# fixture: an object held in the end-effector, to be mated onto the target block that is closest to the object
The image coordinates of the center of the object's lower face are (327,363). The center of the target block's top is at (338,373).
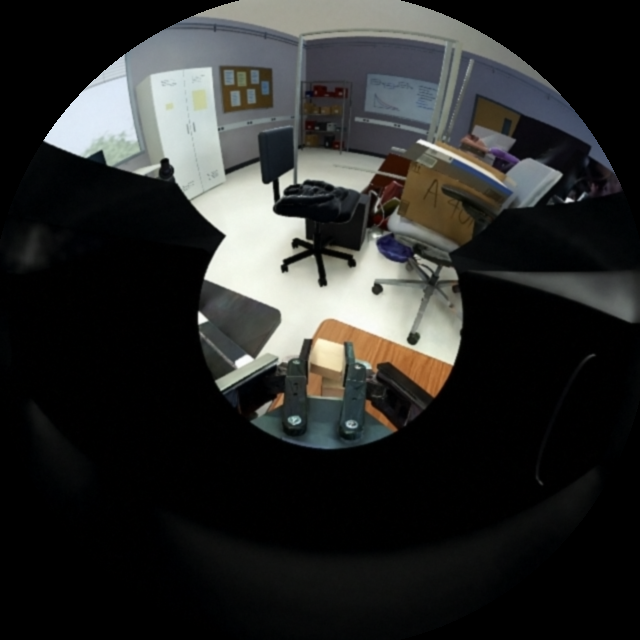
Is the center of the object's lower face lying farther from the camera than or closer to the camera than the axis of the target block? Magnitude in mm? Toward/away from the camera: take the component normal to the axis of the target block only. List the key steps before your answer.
Bottom at (327,363), target block at (338,373)
Gap along the axis ≈ 9.6 mm
Pushed straight on, it lands at (327,368)
Its miss has a component of 2.7 px farther from the camera
Scale that way ≈ 0.97 px/mm
Offset = 2.7 / 0.97 = 2.8 mm
So: 2.8 mm farther
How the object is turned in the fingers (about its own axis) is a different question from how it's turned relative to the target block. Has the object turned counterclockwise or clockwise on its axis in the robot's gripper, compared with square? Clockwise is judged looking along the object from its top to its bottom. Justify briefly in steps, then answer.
Across its bottom, its midline runs from (312,359) to (343,368)
Square in the fingers, that would run from (311,362) to (344,365)
So it's rolled about 15° clockwise
So: Clockwise
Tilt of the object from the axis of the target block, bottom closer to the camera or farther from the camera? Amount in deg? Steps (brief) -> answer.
Bottom at (327,363)
10 mm back along its center line: (328,357)
If it were straight, that would be at (328,358)
The difference has a component of 1.7 px farther from the camera
At about 1.02 px/mm, that's 1.7 / 1.02 = 1.7 mm
Its top leans asin(1.7 / 10) = 10° that way, so its bottom points closer to the camera
So: 10° closer
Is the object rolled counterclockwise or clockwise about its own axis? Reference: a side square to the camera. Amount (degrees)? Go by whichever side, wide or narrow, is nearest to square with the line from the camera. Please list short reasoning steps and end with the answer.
Across its bottom, its midline runs from (312,359) to (343,368)
Square to the camera, that would run from (311,362) to (344,365)
So it's rolled about 13° clockwise
So: 13° clockwise
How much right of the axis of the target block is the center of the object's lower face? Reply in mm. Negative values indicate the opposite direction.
-10.9
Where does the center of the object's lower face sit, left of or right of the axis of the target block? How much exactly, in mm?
10.9 mm left
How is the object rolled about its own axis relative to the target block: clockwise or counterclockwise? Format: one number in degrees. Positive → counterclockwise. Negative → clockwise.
-14
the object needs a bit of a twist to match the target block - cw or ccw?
ccw
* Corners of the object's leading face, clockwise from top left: (317,347), (348,356), (339,381), (306,371)
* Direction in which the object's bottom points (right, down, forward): [-0.03, 0.73, 0.68]
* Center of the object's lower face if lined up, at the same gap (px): (339,368)
